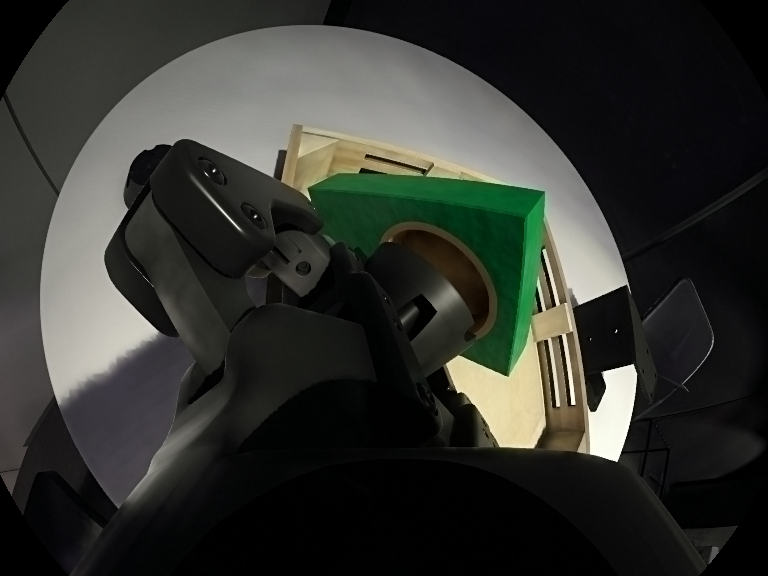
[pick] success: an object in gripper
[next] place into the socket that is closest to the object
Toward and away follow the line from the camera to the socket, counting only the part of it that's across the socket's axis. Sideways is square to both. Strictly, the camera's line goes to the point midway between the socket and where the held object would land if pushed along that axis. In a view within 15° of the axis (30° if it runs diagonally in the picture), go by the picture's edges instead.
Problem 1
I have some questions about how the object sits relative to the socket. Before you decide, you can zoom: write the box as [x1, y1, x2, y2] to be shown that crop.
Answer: [320, 160, 530, 370]
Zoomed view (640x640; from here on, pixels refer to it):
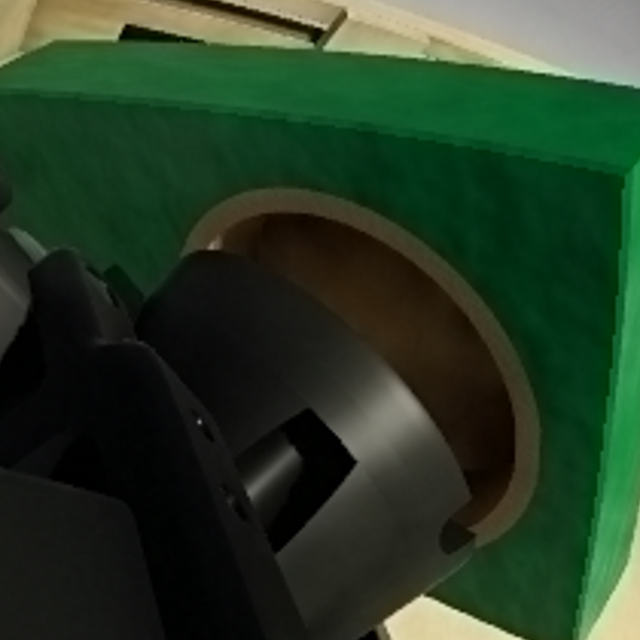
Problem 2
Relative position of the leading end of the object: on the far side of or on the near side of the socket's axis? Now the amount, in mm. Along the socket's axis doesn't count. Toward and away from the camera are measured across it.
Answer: 5 mm to the near side
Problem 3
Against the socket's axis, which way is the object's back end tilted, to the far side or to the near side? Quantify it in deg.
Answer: 14° to the far side
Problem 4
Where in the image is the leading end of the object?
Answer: (312, 420)
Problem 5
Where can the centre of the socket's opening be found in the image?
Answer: (340, 388)
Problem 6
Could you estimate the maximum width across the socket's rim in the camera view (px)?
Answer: 388
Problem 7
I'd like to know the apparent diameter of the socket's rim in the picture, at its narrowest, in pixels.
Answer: 243
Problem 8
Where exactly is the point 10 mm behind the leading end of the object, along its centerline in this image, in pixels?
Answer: (265, 464)
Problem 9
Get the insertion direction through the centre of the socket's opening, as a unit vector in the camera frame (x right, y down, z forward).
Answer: [0.65, -0.56, 0.51]
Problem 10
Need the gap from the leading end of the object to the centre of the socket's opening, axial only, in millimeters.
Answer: 12
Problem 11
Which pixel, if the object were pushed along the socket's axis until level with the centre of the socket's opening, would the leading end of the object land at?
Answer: (355, 376)
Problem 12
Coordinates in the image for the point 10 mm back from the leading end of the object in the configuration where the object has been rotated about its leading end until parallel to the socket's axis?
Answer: (272, 460)
